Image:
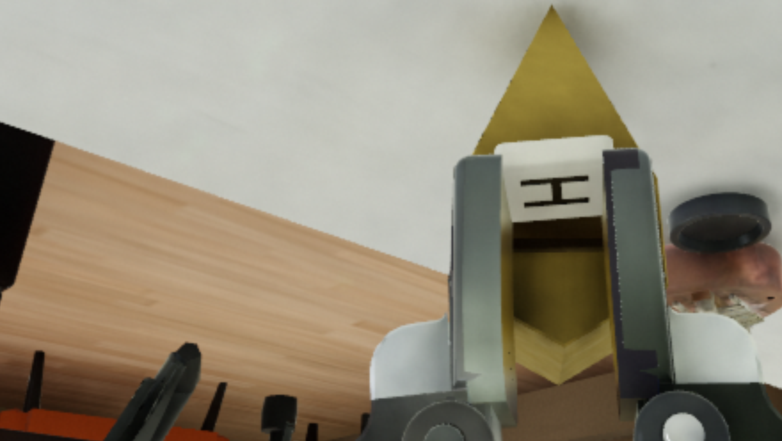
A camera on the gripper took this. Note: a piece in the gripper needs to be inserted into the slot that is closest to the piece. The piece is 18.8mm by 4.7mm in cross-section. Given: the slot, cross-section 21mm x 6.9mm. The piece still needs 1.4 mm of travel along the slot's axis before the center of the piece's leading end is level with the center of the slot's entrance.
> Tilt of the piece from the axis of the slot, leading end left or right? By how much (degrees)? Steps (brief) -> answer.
Leading end at [558, 209]
10 mm back along its center line: [556, 179]
If it were straight, that would be at [561, 182]
The difference has a component of 5.3 px left
At about 6.05 px/mm, that's 5.3 / 6.05 = 0.9 mm
Its tail end leans asin(0.9 / 10) = 5° that way, so its leading end points right
=> Right, 5°
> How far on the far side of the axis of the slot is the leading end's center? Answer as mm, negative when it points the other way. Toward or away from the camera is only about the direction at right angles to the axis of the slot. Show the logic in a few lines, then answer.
Leading end at [558, 209], slot at [560, 229]
Gap along the axis ≈ 1.4 mm
Pushed straight in, it lands at [558, 212]
Its miss has a component of 17.1 px to the far side
Scale that way ≈ 5.1 px/mm
Offset = 17.1 / 5.1 = 3.4 mm
=> 3.4
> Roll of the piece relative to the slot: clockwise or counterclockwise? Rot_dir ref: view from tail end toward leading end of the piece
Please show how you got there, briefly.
Across its leading end, its midline runs from [505, 213] to [612, 204]
Matched to the slot, that would run from [505, 211] to [612, 206]
So it's rolled about 2° counterclockwise
=> Counterclockwise
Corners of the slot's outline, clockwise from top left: [500, 212], [618, 211], [621, 247], [500, 248]
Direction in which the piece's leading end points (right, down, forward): [0.06, 0.50, 0.86]
